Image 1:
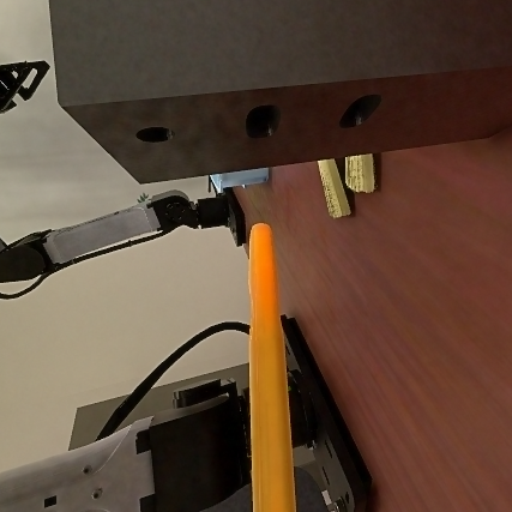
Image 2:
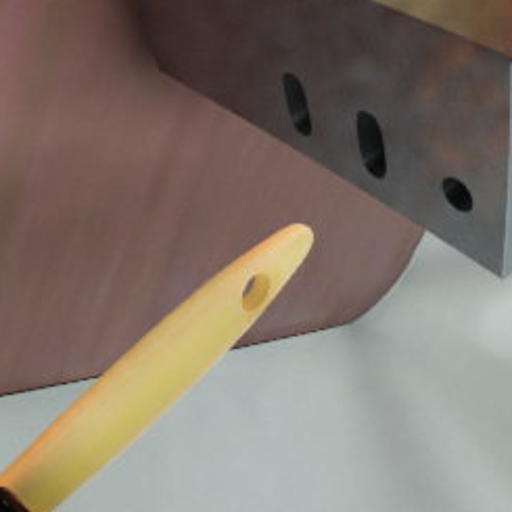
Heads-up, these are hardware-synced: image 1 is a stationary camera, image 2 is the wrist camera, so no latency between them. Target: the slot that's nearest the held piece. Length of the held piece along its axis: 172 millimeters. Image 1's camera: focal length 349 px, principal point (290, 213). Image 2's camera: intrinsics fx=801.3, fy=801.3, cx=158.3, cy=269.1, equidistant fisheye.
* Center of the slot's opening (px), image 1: (262, 123)
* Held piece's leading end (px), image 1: (260, 223)
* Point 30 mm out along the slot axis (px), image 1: (287, 256)
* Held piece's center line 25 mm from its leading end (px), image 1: (266, 356)
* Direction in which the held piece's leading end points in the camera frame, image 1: [-0.06, -0.98, 0.20]
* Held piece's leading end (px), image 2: (308, 229)
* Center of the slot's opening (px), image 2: (371, 145)
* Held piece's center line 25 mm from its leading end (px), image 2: (219, 315)
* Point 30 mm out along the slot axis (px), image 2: (261, 224)
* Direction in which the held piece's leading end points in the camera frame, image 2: [0.71, -0.63, 0.30]
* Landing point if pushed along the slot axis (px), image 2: (389, 169)
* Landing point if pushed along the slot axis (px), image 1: (242, 117)
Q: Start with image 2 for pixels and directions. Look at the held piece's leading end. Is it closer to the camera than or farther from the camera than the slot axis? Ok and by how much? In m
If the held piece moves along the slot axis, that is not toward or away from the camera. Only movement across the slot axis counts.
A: 0.000 m
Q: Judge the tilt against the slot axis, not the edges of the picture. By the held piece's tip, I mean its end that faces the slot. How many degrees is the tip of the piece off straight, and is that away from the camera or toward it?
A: 4°, away from the camera
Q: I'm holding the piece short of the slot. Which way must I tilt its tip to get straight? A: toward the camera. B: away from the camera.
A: A
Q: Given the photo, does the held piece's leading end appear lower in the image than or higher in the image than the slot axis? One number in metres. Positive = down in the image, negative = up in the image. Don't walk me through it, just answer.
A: 0.006
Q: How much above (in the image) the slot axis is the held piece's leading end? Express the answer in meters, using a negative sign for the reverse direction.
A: -0.006
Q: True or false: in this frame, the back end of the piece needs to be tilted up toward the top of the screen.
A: True
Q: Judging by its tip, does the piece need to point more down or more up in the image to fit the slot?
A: down
